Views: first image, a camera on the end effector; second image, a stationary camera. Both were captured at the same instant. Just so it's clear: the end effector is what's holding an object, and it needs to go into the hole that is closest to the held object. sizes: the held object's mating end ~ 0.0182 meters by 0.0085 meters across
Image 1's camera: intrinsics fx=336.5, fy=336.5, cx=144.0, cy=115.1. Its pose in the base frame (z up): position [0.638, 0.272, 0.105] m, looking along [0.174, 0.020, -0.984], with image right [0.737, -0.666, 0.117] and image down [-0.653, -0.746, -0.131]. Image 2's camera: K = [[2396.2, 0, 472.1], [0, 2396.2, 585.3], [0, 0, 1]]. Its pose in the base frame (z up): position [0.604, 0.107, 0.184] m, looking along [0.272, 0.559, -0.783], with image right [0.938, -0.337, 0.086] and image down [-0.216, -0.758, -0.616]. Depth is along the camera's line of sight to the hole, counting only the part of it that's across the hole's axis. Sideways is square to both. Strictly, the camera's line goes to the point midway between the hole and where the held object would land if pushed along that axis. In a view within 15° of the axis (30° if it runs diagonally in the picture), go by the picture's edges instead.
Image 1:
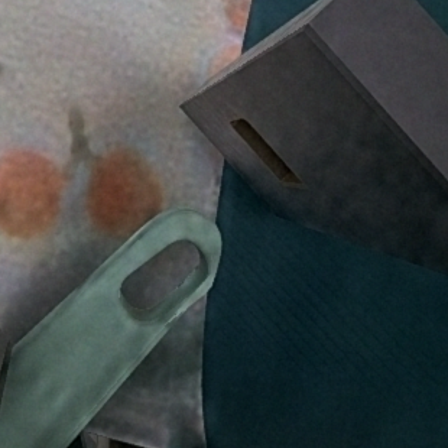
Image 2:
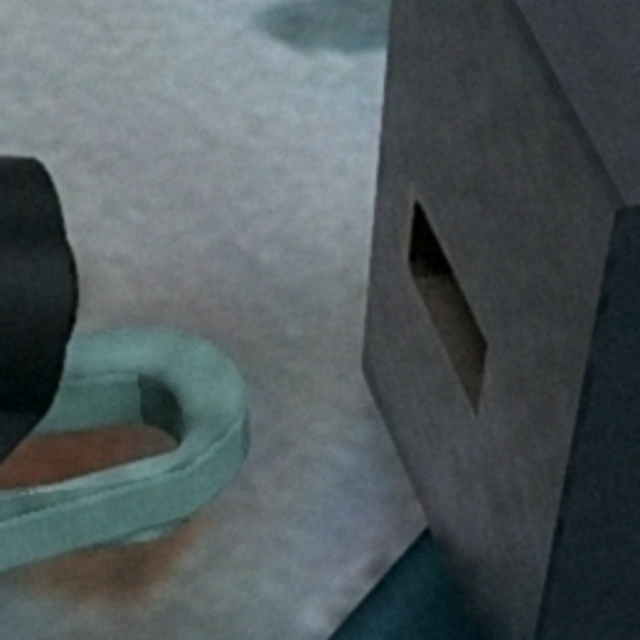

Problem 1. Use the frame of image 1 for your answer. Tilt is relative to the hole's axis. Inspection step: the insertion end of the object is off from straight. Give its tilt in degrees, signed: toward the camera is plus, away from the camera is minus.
1.5°

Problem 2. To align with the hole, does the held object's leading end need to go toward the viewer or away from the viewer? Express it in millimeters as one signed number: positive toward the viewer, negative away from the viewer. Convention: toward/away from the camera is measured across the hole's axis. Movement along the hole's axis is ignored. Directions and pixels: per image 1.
4.5

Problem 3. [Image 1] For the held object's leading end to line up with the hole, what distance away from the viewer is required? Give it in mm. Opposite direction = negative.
-4.5
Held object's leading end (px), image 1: (209, 218)
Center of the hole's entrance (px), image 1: (263, 151)
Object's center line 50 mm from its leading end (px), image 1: (44, 385)
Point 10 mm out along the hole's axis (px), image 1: (234, 180)
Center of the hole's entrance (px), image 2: (445, 303)
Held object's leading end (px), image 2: (245, 400)
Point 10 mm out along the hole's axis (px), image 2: (340, 324)
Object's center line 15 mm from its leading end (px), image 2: (80, 438)
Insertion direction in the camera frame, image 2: [0.94, -0.22, 0.27]
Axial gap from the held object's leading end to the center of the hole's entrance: 19.7 mm
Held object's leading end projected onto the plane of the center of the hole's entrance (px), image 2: (455, 357)
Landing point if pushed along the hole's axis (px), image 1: (266, 161)

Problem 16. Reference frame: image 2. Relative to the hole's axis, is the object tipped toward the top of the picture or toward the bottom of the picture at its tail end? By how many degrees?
Down, 1.4 deg
